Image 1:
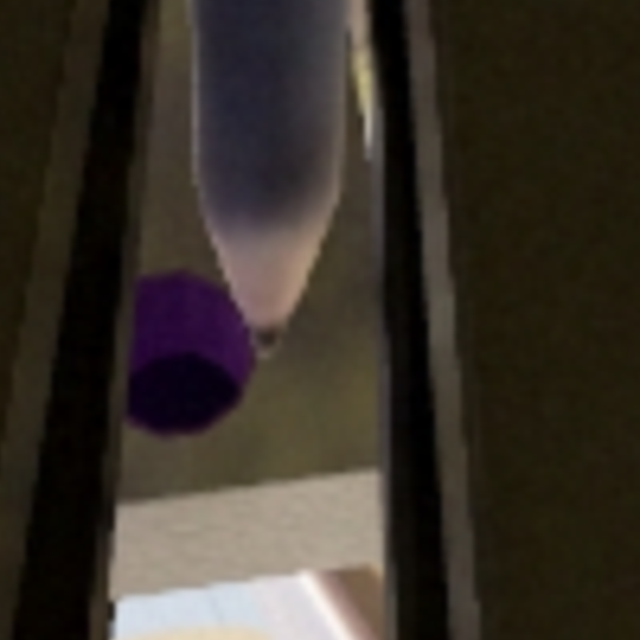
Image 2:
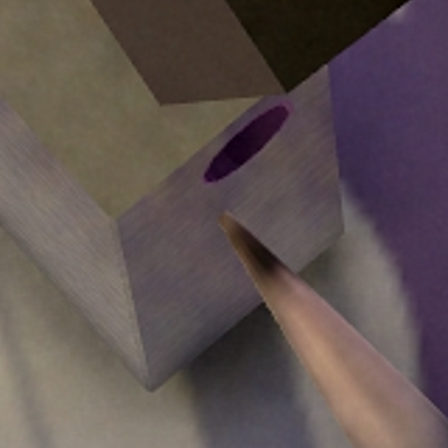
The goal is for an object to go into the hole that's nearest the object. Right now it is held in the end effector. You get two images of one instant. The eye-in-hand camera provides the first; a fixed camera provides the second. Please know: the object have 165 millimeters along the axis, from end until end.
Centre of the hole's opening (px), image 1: [171, 353]
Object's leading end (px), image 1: [267, 347]
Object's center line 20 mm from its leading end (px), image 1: [267, 200]
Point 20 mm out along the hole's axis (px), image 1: [162, 284]
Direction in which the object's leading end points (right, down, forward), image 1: [0.02, 0.56, 0.83]
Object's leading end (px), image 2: [222, 214]
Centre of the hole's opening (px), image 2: [247, 143]
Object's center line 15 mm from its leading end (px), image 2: [347, 370]
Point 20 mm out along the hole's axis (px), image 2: [421, 335]
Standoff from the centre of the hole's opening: 3.2 mm
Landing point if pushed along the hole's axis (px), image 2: [193, 183]
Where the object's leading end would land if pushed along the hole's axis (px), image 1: [266, 358]

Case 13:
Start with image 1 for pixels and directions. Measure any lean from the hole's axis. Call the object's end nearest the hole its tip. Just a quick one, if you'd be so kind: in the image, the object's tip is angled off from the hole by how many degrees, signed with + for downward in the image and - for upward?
+11°

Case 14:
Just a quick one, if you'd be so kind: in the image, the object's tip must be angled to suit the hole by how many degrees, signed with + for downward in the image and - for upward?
-11°

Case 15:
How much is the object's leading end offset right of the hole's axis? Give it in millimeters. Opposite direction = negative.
5.3

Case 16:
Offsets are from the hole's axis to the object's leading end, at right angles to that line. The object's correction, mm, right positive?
-5.3 mm

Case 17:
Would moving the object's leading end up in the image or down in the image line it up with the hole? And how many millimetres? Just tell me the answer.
0.3 mm up

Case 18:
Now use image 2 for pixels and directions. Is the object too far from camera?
No

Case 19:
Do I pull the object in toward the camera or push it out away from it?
Push it out away from the camera, 1.8 mm.

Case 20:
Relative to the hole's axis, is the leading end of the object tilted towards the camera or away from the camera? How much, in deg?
11° towards

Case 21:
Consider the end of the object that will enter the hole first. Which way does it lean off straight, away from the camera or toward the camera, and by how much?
Toward the camera, 11°
